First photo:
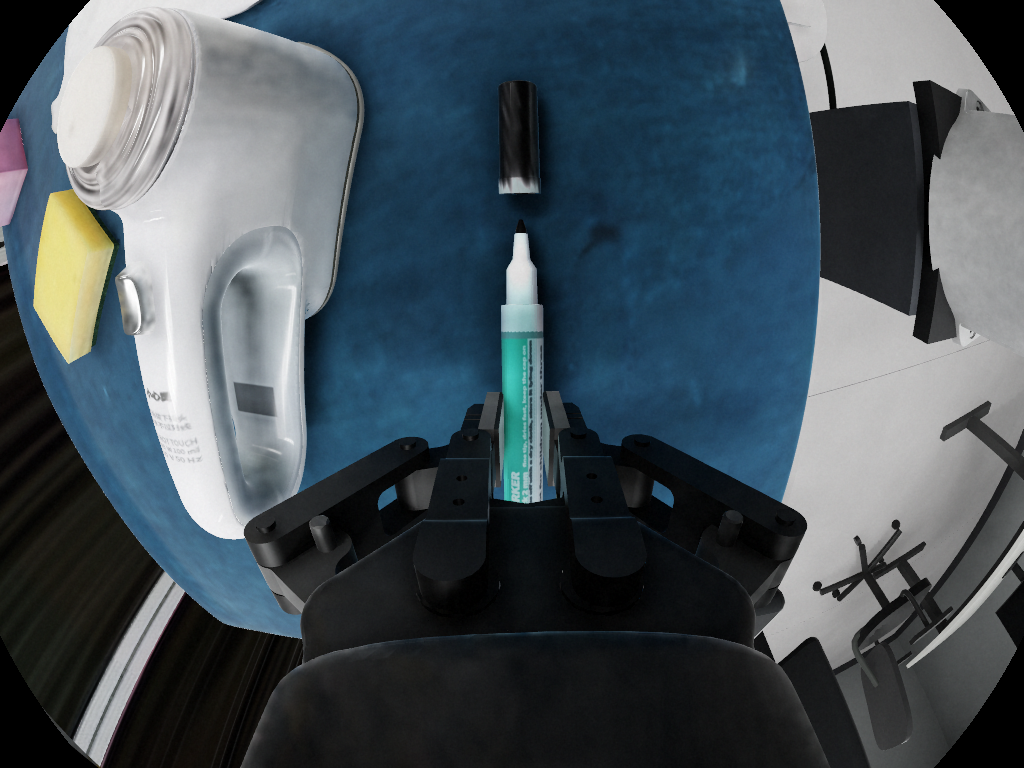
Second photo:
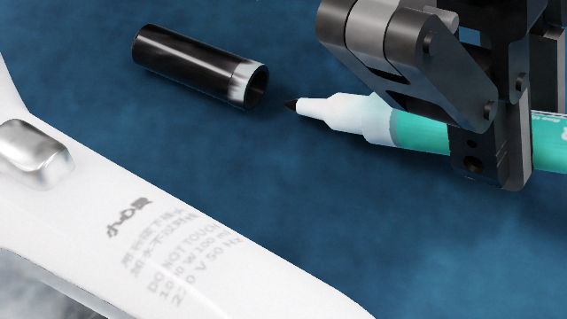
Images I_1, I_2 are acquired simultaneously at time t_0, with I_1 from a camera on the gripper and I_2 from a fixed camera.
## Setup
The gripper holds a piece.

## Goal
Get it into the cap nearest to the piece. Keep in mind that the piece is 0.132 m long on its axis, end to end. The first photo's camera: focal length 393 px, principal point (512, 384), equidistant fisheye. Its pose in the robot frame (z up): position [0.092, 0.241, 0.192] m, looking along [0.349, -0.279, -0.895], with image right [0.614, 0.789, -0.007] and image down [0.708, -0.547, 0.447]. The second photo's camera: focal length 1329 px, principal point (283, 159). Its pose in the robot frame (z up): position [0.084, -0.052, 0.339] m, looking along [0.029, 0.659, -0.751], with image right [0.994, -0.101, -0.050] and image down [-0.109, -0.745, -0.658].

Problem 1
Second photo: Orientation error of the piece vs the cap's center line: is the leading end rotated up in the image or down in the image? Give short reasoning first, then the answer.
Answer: Leading end at (285, 104)
50 mm back along its center line: (420, 123)
If it were straight, that would be at (427, 160)
The difference has a component of 31.6 px up in the image
At about 3.35 px/mm, that's 31.6 / 3.35 = 9.4 mm
Its tail end leans asin(9.4 / 50) = 11° that way, so its leading end points down in the image
So: down
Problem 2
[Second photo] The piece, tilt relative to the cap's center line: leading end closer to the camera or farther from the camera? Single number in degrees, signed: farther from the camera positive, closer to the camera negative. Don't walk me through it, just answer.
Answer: +15
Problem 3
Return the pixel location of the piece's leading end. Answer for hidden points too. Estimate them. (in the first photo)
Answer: (520, 219)
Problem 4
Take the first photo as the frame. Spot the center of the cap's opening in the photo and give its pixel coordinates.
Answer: (519, 193)
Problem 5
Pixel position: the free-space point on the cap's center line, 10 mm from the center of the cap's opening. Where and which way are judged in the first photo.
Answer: (520, 218)
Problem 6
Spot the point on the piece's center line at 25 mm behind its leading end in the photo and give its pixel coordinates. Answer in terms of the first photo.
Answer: (521, 282)
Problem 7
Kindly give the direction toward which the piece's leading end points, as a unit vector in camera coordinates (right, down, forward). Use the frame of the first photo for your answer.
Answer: [-0.01, -0.99, -0.15]
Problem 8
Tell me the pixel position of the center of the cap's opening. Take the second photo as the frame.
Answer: (256, 88)
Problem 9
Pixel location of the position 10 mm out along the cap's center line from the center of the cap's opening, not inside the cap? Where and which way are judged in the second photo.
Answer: (283, 99)
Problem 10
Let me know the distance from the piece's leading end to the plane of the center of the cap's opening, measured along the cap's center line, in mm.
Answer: 10.5
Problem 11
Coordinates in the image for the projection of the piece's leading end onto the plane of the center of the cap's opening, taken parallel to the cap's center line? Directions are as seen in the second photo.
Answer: (257, 92)
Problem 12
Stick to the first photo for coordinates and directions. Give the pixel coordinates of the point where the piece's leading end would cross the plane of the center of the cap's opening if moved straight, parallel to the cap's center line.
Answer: (520, 193)
